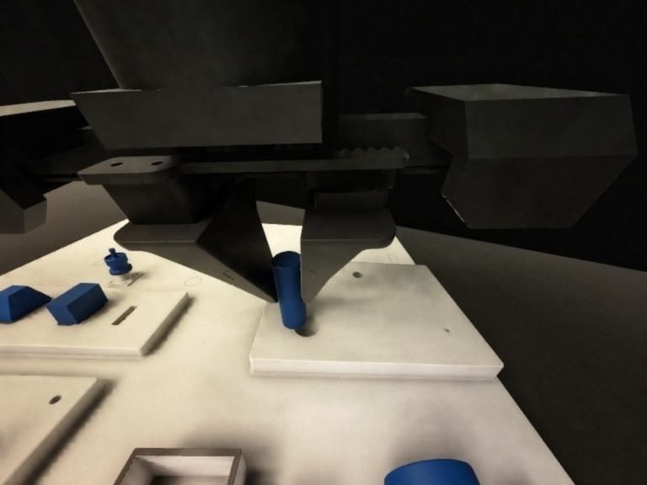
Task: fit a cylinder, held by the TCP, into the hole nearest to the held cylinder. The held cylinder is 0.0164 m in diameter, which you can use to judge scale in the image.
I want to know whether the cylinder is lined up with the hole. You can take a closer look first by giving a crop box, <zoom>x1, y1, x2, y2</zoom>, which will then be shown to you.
<zoom>220, 220, 370, 370</zoom>
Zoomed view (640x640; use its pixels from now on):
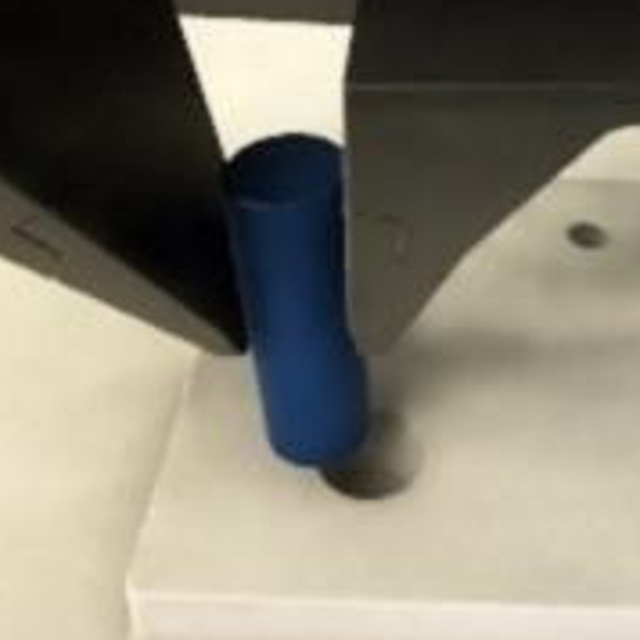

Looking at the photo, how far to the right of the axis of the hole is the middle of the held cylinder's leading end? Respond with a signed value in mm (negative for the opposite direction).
-7.9

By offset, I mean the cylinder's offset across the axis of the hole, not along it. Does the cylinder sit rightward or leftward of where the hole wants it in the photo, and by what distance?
Leftward, 7.9 mm

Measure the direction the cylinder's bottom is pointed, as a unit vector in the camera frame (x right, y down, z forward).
[0.02, 0.85, 0.52]

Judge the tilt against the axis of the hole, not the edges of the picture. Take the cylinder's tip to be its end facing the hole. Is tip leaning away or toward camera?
away

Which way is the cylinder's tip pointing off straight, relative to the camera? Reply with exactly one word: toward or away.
away

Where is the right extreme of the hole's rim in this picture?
[424, 451]

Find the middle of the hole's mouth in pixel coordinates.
[370, 451]

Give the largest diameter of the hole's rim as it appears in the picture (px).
109

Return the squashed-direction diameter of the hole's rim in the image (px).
89

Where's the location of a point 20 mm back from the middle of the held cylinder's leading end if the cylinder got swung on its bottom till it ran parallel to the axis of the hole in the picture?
[320, 326]

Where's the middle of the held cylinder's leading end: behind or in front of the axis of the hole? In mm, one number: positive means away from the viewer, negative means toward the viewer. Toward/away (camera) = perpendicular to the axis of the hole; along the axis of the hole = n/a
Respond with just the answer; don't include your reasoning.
2.7

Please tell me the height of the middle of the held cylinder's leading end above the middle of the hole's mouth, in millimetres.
3.2

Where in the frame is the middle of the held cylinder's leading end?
[319, 423]

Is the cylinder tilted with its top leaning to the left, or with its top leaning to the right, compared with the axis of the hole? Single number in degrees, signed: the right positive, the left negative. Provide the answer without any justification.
-5

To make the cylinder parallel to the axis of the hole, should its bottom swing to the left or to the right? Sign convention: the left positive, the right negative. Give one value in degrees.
5

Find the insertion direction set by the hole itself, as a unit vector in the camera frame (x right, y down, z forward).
[-0.07, 0.88, 0.47]

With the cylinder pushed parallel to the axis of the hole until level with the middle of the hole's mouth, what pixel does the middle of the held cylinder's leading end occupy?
[319, 437]

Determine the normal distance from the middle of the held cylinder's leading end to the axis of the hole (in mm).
8.3
